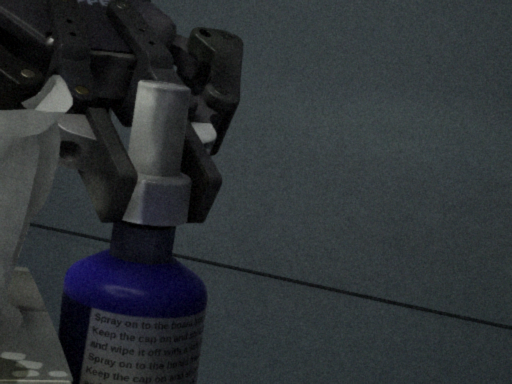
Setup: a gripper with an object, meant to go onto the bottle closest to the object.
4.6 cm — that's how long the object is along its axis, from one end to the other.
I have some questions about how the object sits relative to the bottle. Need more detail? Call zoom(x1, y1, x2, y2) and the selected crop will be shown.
zoom(60, 50, 260, 250)
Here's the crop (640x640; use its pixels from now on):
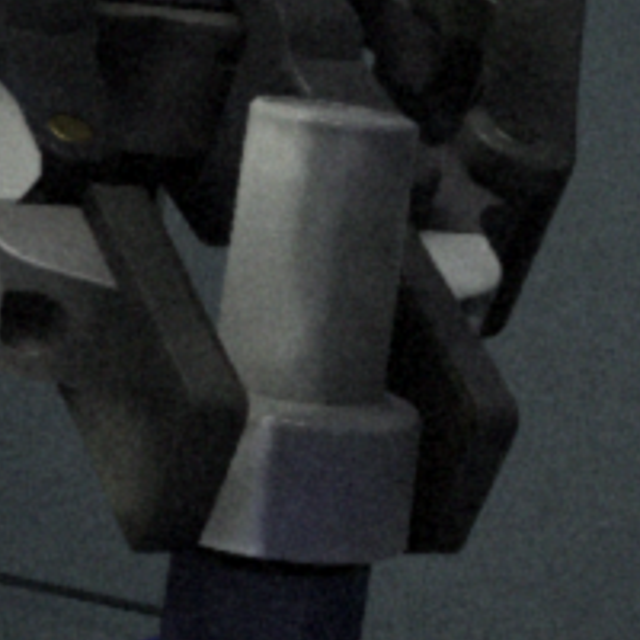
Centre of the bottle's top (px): (273, 554)
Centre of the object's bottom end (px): (277, 529)
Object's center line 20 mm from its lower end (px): (302, 351)
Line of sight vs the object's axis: 76°
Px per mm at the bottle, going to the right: 9.2
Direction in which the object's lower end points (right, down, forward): [-0.16, 0.97, 0.20]
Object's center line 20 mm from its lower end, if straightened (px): (302, 349)
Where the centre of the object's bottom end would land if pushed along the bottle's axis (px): (273, 553)
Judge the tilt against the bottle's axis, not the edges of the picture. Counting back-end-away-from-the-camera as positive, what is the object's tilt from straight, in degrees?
-2 degrees
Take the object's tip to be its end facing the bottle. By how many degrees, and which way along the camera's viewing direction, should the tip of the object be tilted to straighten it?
2° toward the camera
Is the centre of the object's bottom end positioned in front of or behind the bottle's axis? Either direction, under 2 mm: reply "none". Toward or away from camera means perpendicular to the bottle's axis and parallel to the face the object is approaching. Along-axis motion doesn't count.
none
